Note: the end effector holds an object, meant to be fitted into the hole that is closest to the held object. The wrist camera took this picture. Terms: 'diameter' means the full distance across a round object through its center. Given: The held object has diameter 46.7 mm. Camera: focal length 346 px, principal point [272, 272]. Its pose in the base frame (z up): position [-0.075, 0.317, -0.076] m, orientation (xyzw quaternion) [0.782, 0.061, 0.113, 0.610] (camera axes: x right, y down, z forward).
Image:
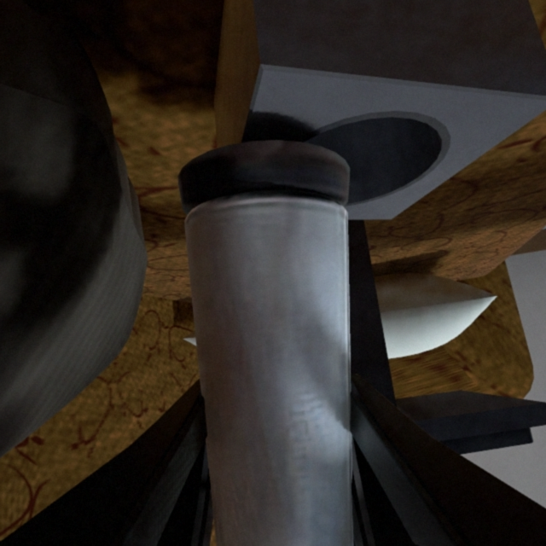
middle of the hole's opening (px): [354, 171]
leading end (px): [264, 183]
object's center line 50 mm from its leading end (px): [276, 366]
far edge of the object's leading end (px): [277, 209]
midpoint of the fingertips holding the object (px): [275, 396]
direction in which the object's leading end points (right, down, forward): [-0.06, -0.99, 0.14]
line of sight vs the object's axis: 67°
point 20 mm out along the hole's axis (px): [365, 232]
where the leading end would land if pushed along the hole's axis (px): [262, 167]
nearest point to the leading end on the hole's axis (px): [357, 186]

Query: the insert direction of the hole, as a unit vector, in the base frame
[0.00, 0.00, -1.00]

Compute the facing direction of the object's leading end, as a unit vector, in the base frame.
[0.02, 0.10, -1.00]

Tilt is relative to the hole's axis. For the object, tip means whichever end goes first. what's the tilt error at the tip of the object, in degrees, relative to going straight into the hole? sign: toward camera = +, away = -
+5°

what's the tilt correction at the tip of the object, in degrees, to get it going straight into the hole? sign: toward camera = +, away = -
-5°

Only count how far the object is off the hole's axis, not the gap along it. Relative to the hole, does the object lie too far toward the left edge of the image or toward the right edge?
It lies too far toward the left edge.

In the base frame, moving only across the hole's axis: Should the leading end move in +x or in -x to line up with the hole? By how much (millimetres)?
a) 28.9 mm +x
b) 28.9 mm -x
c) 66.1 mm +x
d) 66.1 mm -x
a

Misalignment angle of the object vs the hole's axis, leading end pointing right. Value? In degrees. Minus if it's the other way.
+3

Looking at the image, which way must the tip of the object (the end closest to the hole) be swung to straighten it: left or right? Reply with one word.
left

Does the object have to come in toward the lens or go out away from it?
out

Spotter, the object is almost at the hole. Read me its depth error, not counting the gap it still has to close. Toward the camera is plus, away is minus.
+11.9 mm
